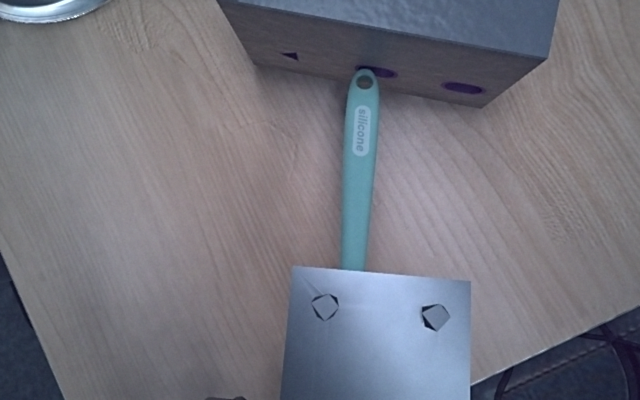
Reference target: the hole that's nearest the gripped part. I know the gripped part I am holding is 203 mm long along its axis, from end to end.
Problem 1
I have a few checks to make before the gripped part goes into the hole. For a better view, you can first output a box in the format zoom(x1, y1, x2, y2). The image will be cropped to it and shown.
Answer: zoom(310, 50, 440, 180)
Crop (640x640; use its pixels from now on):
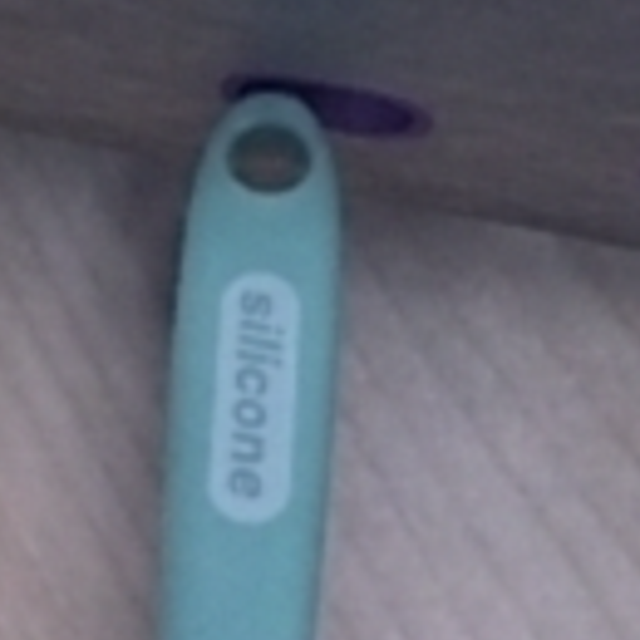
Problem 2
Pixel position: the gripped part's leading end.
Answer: (271, 100)
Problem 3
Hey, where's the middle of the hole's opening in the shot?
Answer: (325, 107)
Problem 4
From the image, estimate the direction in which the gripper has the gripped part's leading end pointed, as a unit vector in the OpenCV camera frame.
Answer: [0.09, -0.96, 0.27]
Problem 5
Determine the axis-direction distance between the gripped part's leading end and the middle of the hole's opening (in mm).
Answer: 0.4 mm
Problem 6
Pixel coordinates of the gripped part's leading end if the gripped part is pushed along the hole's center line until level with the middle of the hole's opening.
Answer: (272, 96)
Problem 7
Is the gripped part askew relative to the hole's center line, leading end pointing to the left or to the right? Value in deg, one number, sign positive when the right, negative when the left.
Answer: -8
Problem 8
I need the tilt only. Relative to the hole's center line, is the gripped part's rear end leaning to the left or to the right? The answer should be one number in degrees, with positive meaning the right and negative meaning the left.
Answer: +8
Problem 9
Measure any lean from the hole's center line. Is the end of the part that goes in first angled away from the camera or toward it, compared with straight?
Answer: away
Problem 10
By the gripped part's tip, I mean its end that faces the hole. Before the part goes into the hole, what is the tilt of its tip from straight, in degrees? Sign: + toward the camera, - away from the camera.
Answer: -14°
